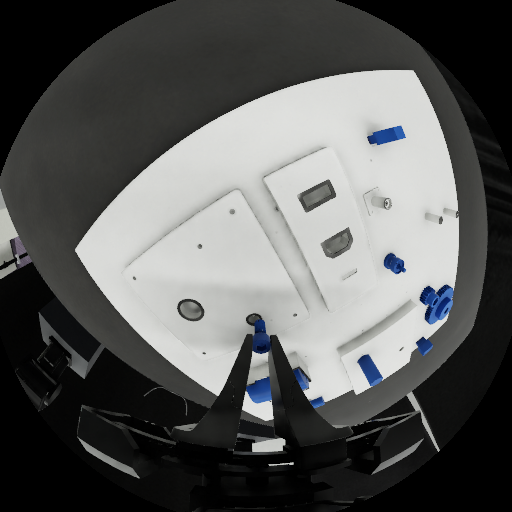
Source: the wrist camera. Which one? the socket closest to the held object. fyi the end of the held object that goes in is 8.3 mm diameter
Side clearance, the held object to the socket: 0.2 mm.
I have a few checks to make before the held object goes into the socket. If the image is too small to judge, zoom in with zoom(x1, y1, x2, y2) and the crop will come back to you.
zoom(210, 280, 310, 380)
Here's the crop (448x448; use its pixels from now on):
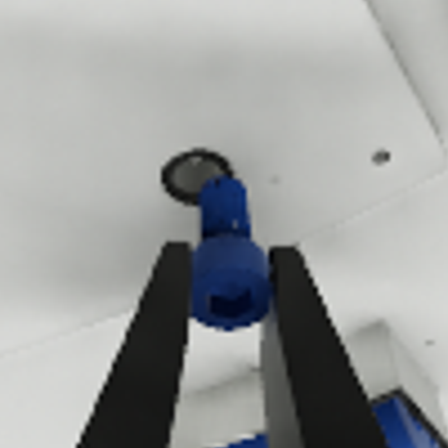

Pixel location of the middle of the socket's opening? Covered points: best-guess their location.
(197, 178)

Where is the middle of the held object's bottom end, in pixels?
(222, 193)

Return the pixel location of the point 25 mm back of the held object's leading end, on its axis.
(230, 285)

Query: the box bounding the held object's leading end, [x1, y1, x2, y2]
[198, 173, 246, 212]

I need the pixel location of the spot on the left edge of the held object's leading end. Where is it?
(198, 195)

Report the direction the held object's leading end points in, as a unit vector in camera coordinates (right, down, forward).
[-0.03, -0.23, 0.97]

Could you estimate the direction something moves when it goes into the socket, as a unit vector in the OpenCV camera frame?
[-0.05, -0.35, 0.93]

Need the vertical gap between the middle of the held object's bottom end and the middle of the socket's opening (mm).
1 mm

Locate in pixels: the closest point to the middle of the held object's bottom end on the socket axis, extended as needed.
(197, 181)

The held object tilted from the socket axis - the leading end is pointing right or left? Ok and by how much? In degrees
right, 1°

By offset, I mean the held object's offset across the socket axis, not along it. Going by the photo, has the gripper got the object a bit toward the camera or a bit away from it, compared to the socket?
A bit away from the camera, 3 mm.

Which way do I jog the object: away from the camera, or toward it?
toward

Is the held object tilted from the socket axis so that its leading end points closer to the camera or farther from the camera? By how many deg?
farther, 8°

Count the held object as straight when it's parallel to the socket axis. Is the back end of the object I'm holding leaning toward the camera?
Yes.
